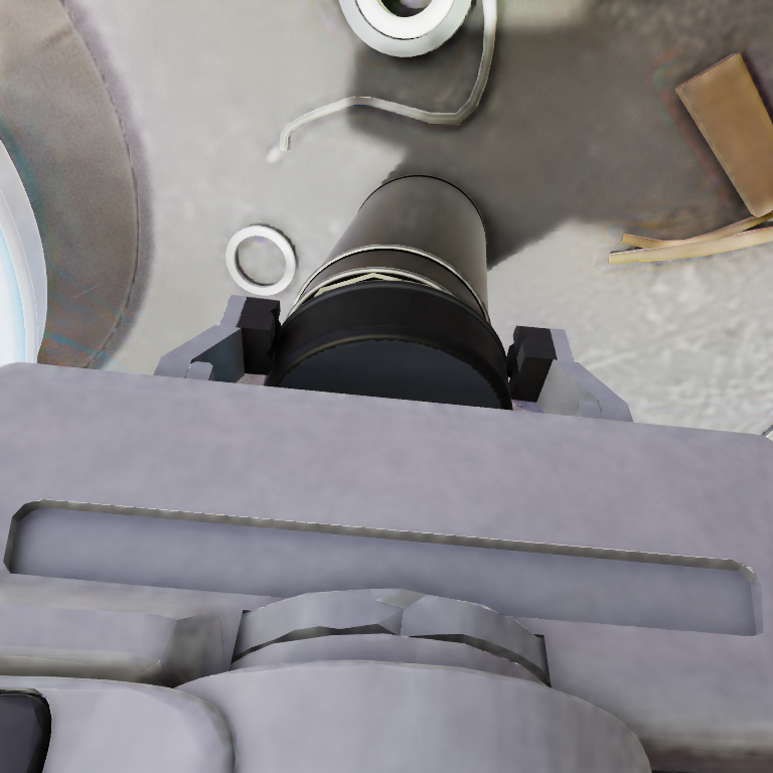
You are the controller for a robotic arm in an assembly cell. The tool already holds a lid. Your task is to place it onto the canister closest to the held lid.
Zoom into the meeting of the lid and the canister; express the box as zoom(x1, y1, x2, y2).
zoom(190, 180, 630, 620)
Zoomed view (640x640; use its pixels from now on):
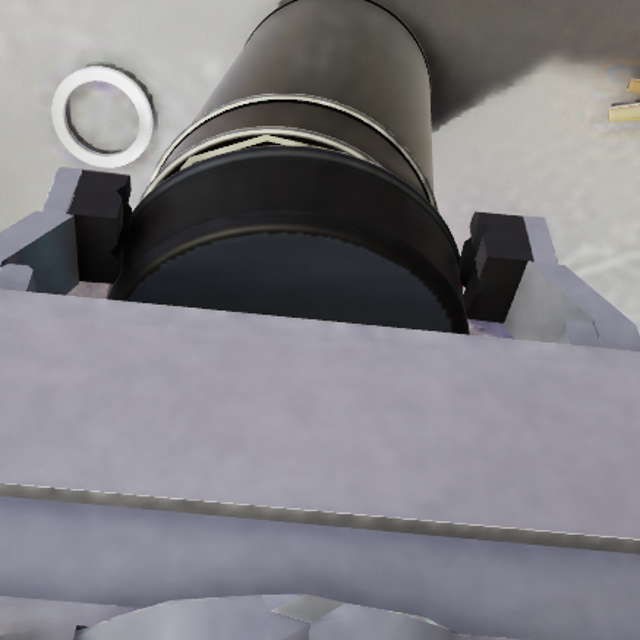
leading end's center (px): (286, 291)
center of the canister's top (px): (277, 280)
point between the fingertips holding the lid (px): (300, 213)
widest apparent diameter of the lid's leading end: 351 px
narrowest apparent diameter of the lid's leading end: 259 px
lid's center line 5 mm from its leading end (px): (285, 305)
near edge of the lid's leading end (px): (336, 150)
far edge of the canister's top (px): (242, 403)
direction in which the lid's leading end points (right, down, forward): [0.02, -0.69, 0.73]
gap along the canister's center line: 12.8 mm
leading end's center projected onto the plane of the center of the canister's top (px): (293, 267)
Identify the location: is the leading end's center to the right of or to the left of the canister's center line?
right
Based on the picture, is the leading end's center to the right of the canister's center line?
yes
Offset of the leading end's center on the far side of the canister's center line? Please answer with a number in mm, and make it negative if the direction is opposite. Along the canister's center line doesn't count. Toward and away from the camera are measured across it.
-4.8
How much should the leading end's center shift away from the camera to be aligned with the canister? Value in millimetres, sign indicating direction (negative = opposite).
4.8
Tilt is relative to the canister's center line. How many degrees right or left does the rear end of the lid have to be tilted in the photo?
9° left.
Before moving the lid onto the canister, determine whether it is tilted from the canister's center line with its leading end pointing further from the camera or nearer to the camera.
nearer
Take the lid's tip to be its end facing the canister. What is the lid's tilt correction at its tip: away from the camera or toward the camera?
The tip needs 13° away from the camera.
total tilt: 16°
